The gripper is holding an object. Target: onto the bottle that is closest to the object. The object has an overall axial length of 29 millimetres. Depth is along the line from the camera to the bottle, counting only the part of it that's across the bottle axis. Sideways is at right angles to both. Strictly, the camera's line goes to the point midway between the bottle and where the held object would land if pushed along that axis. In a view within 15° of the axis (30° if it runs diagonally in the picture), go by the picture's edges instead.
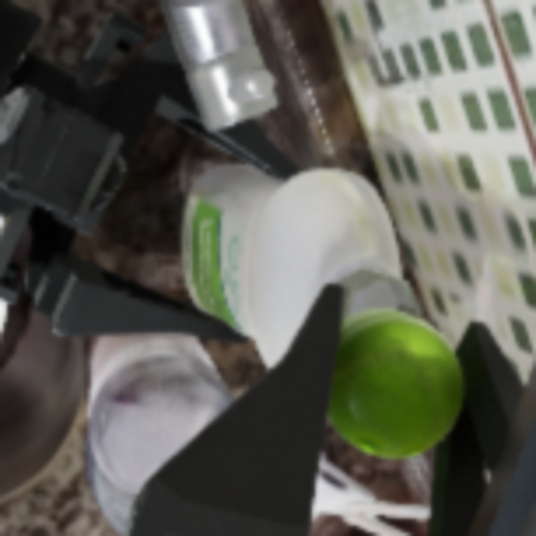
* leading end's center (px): x=379, y=373
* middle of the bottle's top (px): x=382, y=315
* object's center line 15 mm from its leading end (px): x=388, y=383
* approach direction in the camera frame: [-0.39, -0.17, 0.91]
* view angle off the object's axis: 10.1 degrees
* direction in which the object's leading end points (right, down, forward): [-0.19, -0.07, 0.98]
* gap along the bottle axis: 41 mm
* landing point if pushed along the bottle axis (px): x=325, y=334
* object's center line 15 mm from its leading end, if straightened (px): x=405, y=391
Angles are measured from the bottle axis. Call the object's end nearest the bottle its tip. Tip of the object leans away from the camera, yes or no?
Yes
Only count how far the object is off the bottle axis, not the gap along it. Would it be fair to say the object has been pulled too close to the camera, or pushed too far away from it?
pulled
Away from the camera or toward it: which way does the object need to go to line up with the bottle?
away
